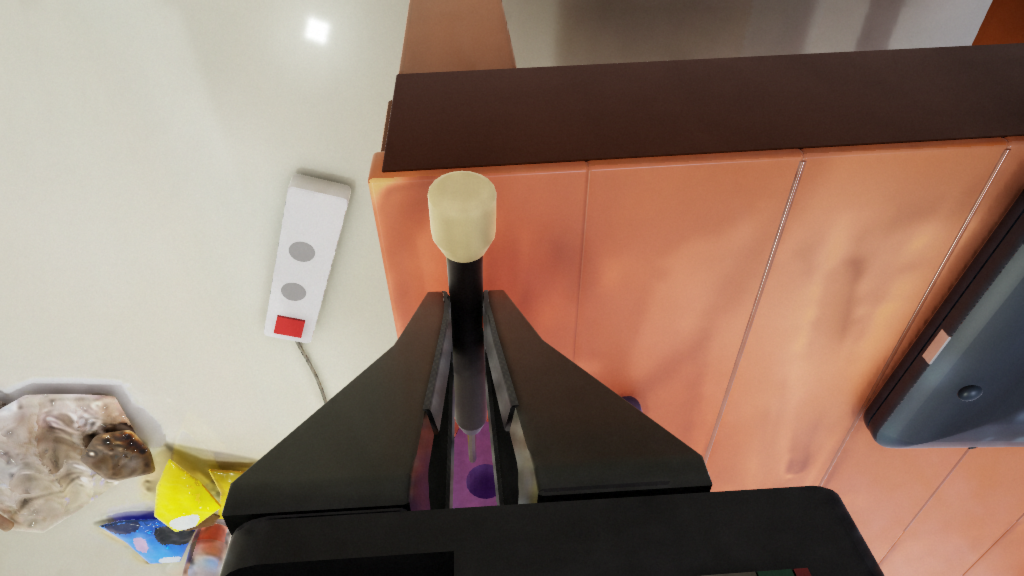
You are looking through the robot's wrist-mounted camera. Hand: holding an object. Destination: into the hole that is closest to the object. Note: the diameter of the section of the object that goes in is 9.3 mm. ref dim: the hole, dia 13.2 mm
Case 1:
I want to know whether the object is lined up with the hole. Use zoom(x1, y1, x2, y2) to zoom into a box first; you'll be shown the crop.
zoom(380, 350, 560, 530)
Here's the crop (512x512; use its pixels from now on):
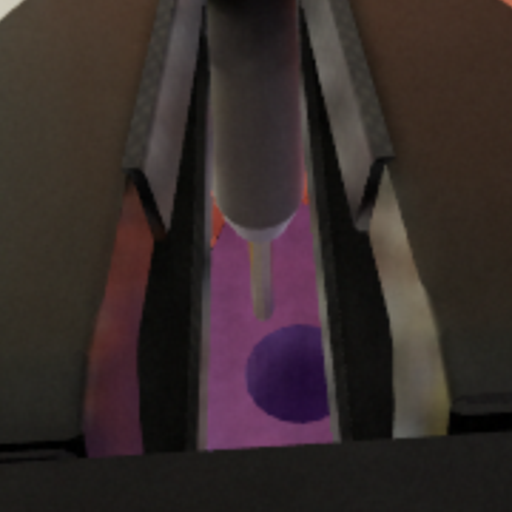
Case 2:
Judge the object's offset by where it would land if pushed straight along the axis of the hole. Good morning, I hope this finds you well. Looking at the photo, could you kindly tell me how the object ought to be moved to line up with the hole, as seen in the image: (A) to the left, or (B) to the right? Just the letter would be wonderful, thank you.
B
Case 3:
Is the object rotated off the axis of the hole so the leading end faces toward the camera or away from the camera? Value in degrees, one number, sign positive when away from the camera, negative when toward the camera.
7.9
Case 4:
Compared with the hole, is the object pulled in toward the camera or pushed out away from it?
Pulled in
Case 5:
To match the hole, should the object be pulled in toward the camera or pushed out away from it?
Pushed out
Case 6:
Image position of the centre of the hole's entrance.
[300, 372]
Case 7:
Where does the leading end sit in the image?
[264, 320]
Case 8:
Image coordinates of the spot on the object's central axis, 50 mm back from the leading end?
[254, 70]
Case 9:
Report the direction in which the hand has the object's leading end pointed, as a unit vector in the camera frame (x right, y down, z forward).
[-0.03, 0.66, 0.75]
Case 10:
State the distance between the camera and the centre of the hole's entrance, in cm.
22.0 cm
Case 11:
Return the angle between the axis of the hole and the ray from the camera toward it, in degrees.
32.4°
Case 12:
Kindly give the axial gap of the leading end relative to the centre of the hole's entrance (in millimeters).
14.1 mm
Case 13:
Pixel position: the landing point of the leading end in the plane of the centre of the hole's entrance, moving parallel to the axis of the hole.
[266, 390]
